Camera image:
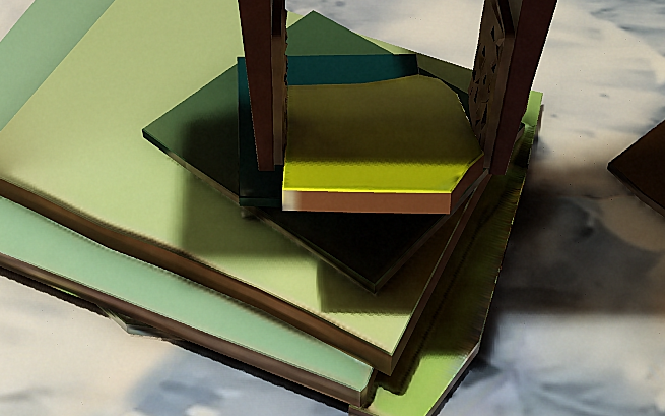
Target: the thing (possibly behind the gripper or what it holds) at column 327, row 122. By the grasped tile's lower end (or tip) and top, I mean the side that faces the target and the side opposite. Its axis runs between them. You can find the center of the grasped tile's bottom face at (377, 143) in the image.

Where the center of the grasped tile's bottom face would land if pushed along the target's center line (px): (375, 189)
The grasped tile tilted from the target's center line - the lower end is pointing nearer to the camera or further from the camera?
Nearer
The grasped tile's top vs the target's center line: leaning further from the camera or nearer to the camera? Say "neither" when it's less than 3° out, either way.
Further
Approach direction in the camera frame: [0.11, 0.72, 0.68]
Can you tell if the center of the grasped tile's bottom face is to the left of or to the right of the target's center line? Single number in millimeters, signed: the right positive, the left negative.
+12.3
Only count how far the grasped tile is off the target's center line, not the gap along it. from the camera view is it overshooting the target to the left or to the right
to the right
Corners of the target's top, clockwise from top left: (236, 55), (418, 52), (438, 202), (226, 201)
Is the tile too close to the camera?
Yes.
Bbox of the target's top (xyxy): [226, 52, 438, 202]
